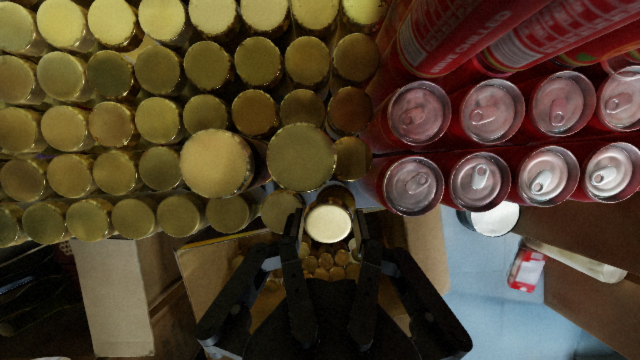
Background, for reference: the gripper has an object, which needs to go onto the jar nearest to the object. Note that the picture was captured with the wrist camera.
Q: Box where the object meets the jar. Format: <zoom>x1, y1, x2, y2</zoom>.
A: <zoom>270, 160, 380, 270</zoom>
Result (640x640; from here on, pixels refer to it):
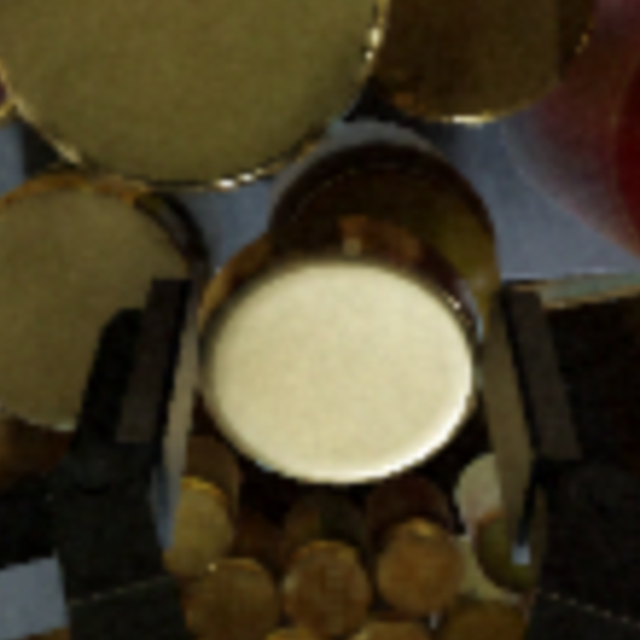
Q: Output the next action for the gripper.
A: Swing the object's tail end 6 deg right and 17 deg toward the camera, pivoting on its leading end. Move the object 12 mm right and 3 mm toward the camera. Then guide it straight on.
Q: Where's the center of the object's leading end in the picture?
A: (338, 338)
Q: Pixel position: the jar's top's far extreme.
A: (415, 390)
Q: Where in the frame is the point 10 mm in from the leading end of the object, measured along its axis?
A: (339, 372)
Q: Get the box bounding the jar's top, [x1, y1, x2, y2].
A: [278, 174, 501, 393]
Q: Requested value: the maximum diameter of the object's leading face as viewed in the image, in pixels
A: 284
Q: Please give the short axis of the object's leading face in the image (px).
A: 237
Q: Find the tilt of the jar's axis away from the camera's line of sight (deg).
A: 15
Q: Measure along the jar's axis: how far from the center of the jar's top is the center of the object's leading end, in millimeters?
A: Unclear at this size: probably 7 to 29 mm. A closer look would help.
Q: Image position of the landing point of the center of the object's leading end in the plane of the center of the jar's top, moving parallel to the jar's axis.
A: (334, 313)
